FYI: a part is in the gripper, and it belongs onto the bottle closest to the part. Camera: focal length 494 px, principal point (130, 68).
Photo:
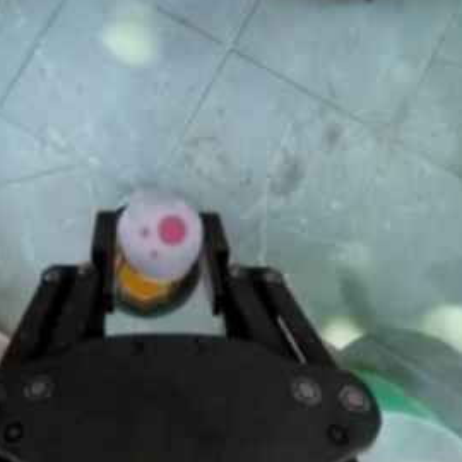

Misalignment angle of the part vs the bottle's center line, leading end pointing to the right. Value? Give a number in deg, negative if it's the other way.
-4
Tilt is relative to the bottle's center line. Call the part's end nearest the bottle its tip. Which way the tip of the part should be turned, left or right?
It should be turned to the right.
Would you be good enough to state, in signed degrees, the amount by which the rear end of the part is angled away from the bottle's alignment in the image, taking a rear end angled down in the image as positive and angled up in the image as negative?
-6°
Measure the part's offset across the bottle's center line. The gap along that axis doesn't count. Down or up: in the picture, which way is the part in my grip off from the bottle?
up
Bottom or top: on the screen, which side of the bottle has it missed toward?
top
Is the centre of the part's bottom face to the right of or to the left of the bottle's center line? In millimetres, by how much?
right, 5.0 mm
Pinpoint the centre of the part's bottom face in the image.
(157, 233)
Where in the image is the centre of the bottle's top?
(144, 282)
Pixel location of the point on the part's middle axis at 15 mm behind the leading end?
(160, 236)
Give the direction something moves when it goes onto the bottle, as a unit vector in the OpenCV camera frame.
[0.06, 0.16, 0.99]
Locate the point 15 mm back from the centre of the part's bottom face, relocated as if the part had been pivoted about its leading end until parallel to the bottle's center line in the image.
(157, 241)
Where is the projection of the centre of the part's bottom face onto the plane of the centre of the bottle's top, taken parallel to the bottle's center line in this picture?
(157, 230)
